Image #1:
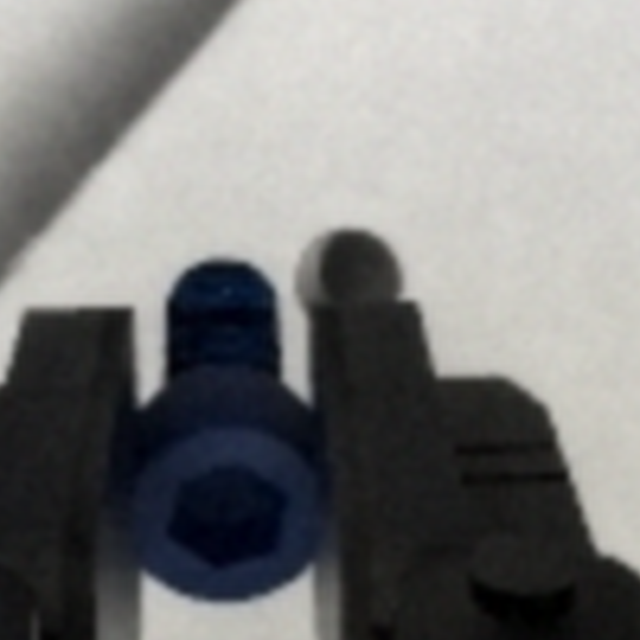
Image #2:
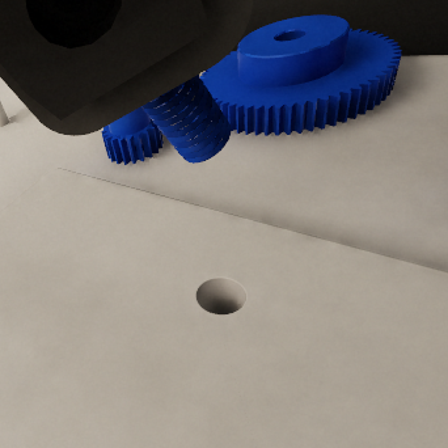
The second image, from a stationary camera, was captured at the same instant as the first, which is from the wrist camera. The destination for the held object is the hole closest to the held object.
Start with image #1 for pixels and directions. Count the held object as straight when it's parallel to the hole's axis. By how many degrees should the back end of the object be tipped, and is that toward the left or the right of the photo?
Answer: 11°, toward the left.

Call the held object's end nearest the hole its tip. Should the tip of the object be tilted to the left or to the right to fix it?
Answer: The tip should be tilted to the right.

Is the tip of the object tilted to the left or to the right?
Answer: The tip is tilted to the left.

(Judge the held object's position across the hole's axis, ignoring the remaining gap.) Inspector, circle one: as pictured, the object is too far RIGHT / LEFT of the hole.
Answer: Left

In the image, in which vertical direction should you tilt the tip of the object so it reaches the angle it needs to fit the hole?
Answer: Down

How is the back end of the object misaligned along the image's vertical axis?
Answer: Tilted down

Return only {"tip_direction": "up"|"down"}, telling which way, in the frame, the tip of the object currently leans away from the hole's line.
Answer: {"tip_direction": "up"}
